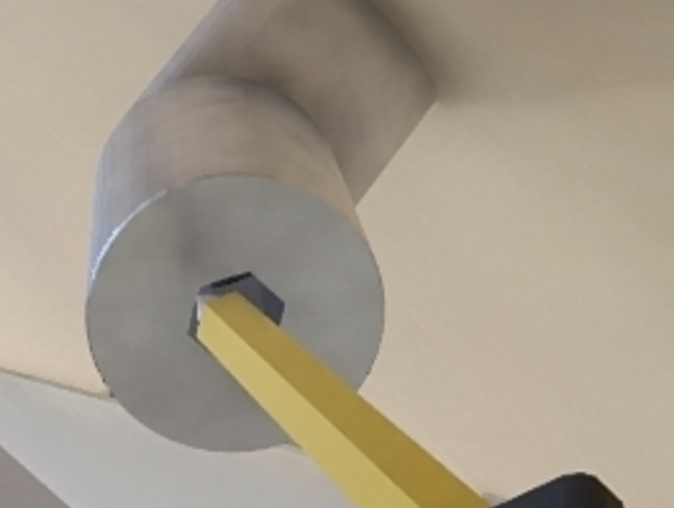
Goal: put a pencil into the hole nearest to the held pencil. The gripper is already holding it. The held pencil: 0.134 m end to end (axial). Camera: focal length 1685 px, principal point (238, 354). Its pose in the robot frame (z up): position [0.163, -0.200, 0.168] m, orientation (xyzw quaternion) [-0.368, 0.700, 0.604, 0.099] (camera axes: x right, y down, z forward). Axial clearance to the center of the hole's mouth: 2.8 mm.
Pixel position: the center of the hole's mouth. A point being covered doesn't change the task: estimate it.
(236, 318)
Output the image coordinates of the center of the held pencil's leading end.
(199, 297)
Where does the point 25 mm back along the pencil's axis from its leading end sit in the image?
(246, 341)
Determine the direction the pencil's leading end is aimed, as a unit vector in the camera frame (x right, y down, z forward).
[-0.22, -0.22, 0.95]
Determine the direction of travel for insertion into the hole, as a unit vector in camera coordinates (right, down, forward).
[-0.06, -0.38, 0.92]
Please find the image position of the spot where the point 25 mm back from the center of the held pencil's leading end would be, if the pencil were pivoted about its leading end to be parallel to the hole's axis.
(208, 378)
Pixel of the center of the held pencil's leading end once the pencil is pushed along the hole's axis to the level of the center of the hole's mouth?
(199, 289)
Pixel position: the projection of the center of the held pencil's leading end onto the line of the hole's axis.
(237, 327)
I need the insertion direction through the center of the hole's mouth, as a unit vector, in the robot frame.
[0.00, 0.87, -0.49]
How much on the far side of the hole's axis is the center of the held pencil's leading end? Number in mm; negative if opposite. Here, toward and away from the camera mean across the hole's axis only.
-4.5
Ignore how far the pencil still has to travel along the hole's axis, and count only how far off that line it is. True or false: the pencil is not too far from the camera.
True
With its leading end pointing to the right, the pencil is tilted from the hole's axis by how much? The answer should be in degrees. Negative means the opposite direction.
-10.6
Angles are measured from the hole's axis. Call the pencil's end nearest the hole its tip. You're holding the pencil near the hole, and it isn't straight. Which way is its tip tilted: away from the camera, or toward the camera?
away
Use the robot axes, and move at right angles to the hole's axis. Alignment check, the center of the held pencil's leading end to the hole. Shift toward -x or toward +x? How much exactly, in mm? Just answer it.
6.1 mm -x
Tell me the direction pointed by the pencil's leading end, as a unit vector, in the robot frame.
[0.01, 0.96, -0.28]
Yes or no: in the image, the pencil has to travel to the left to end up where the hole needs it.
No
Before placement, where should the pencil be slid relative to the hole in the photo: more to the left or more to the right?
It should be slid more to the right.
